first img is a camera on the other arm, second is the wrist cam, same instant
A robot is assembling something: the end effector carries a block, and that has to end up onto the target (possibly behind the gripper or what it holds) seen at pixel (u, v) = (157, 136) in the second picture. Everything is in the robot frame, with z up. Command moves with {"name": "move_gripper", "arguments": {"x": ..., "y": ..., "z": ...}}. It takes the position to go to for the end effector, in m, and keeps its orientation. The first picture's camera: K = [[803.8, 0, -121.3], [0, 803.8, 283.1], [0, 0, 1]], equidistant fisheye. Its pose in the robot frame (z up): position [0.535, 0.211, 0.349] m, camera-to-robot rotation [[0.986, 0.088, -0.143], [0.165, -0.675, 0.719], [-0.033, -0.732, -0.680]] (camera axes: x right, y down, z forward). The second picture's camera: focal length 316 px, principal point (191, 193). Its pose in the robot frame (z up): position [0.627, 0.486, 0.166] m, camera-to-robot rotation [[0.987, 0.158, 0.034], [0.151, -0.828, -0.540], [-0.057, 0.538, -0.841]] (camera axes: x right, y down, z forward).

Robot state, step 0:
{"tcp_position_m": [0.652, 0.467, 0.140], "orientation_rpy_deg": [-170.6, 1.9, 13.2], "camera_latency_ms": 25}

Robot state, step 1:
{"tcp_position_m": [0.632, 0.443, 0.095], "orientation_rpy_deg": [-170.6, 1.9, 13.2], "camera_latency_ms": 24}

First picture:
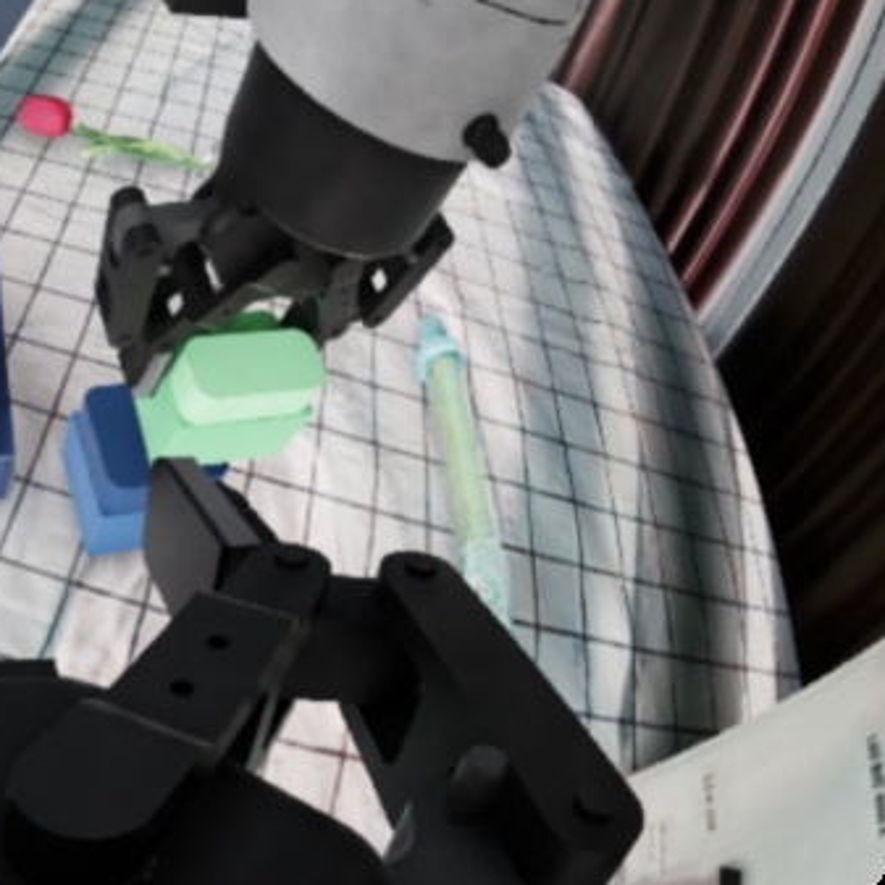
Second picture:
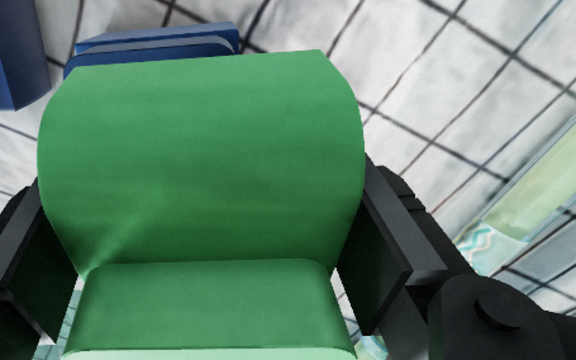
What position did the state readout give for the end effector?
[0.632, 0.443, 0.095]
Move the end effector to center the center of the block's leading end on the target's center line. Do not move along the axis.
{"name": "move_gripper", "arguments": {"x": 0.616, "y": 0.440, "z": 0.095}}
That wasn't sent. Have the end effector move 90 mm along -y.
{"name": "move_gripper", "arguments": {"x": 0.632, "y": 0.353, "z": 0.095}}
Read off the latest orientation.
[-170.6, 1.9, 13.2]
